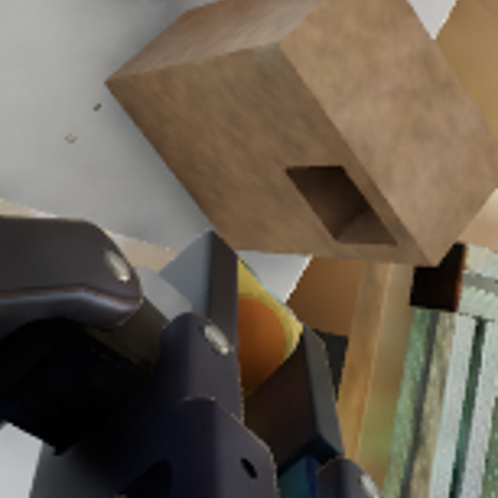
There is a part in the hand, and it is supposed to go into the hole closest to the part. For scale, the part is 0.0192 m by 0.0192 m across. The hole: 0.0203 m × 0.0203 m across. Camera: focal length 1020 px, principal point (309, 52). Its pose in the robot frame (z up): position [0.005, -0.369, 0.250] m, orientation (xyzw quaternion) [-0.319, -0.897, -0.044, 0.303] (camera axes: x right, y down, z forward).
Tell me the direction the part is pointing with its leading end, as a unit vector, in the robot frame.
[-0.92, -0.11, 0.38]
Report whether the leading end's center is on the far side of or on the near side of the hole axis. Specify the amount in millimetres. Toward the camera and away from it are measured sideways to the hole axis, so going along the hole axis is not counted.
near side, 5 mm
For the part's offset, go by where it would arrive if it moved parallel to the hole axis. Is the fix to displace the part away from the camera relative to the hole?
Yes
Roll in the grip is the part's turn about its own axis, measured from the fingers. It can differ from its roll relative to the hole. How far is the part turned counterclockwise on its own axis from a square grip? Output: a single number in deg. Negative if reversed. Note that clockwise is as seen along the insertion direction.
-1
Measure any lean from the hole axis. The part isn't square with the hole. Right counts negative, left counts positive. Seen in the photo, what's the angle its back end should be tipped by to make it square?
-4°
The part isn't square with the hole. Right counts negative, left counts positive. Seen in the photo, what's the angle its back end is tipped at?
4°
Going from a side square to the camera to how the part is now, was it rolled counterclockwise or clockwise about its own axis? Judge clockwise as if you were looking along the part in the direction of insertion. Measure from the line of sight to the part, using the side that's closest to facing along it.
clockwise
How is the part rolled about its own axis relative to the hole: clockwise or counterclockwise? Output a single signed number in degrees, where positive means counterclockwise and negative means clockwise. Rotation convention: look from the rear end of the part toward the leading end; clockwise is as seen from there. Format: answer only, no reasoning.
5
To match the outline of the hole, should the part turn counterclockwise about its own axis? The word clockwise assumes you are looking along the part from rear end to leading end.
no
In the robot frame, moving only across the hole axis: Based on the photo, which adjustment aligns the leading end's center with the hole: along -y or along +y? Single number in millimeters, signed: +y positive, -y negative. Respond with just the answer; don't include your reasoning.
2
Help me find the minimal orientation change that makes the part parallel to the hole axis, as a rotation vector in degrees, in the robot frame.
[0, -22, -6]
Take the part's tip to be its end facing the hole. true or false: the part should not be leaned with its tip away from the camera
false
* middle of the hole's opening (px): (339, 205)
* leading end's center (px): (267, 288)
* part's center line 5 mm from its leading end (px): (247, 308)
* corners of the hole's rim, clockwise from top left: (281, 167), (342, 164), (399, 246), (336, 242)
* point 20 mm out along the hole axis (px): (274, 278)
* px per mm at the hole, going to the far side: 2.3
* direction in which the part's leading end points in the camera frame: [0.72, -0.68, 0.14]
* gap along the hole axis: 24 mm
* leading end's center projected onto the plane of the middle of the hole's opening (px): (347, 197)
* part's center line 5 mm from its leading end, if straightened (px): (249, 308)
